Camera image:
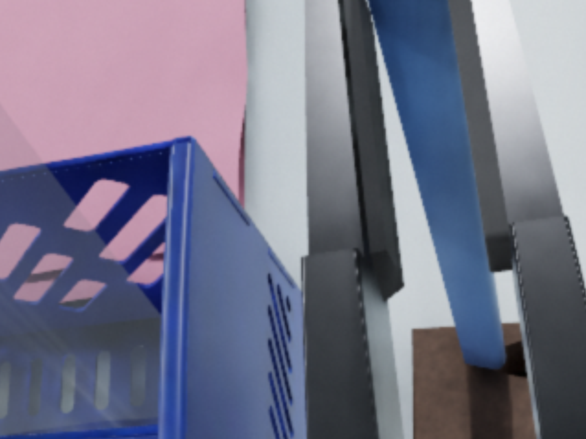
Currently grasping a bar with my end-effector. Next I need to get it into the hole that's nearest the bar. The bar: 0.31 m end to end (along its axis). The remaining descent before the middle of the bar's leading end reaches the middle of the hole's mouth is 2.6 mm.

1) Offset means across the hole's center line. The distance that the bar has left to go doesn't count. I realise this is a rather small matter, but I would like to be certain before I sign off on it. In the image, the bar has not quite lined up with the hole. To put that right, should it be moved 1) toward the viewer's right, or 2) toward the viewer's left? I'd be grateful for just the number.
1
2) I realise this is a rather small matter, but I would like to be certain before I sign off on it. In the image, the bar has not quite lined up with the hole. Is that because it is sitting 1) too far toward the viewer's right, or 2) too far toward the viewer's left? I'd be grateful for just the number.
2
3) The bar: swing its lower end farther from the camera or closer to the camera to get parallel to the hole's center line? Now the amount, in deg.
0°
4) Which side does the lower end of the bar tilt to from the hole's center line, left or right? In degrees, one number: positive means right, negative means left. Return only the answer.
-1
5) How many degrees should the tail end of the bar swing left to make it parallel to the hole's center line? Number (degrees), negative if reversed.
1
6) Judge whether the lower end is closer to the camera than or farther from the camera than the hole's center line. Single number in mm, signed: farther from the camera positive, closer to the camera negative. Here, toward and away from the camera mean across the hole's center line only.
1.7
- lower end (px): (485, 357)
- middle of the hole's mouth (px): (514, 359)
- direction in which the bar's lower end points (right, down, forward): [0.12, 0.35, 0.93]
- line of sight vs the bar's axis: 19°
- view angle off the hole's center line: 18°
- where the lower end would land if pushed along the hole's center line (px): (486, 360)
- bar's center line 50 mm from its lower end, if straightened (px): (469, 298)
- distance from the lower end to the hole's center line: 9.0 mm
